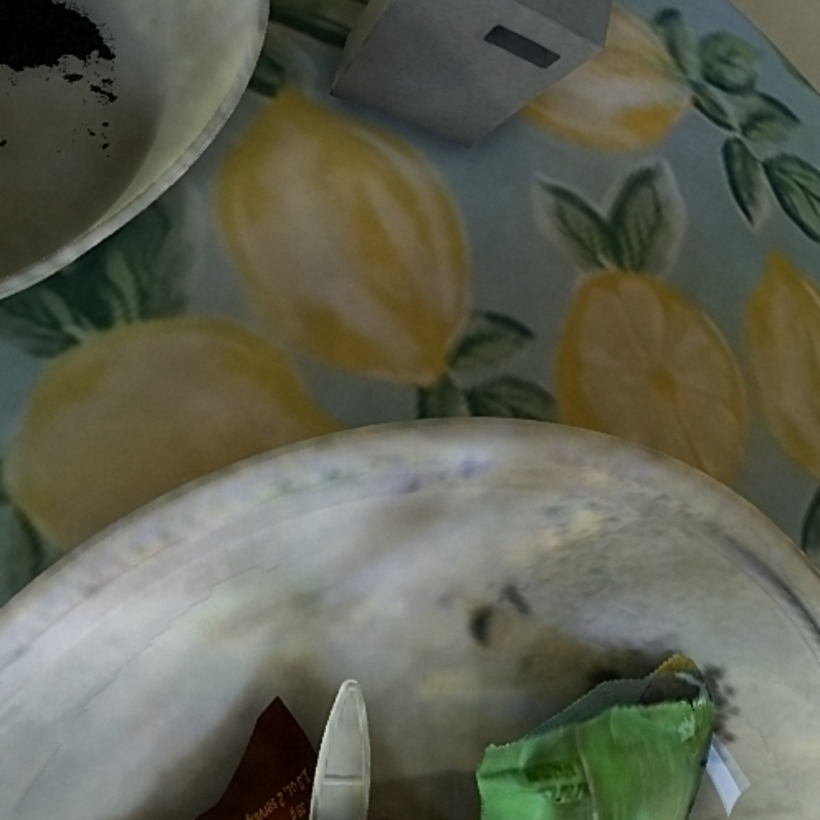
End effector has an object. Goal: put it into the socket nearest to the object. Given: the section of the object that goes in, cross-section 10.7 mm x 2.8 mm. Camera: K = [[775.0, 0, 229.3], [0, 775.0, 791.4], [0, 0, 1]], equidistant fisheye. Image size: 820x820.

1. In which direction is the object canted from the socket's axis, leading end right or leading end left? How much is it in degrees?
11° left
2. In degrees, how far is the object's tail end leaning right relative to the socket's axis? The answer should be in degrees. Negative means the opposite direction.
+11
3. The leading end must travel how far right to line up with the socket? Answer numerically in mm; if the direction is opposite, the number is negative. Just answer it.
0
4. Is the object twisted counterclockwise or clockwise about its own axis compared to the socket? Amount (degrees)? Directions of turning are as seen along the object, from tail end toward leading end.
6° counterclockwise
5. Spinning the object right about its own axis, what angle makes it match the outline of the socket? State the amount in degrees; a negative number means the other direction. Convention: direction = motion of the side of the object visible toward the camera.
+6
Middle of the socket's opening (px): (521, 47)
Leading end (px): (352, 680)
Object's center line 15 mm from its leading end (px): (345, 750)
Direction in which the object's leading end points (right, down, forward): [0.05, -0.93, -0.36]
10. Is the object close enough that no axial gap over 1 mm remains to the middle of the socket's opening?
No
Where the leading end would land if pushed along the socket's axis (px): (523, 48)
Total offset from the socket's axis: 1 mm
